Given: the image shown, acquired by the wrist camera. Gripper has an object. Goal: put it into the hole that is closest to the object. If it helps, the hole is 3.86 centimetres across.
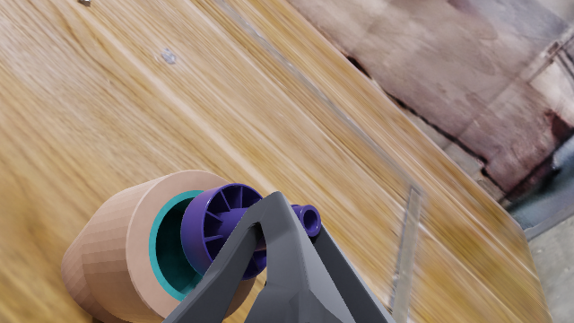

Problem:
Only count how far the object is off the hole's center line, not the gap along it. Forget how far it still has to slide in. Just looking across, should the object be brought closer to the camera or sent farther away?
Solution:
closer

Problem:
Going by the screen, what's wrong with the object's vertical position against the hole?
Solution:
It's high

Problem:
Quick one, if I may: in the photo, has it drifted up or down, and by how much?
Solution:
Up, 3.6 mm

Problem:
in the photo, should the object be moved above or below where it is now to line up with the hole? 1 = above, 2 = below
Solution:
2

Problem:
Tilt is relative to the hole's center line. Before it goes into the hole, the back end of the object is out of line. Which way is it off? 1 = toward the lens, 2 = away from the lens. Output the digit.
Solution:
2

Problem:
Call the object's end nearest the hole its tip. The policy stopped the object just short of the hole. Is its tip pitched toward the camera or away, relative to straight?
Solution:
Its tip is pitched toward the camera.

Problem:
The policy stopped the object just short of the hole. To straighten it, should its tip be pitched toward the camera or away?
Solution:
Its tip should be pitched away from the camera.
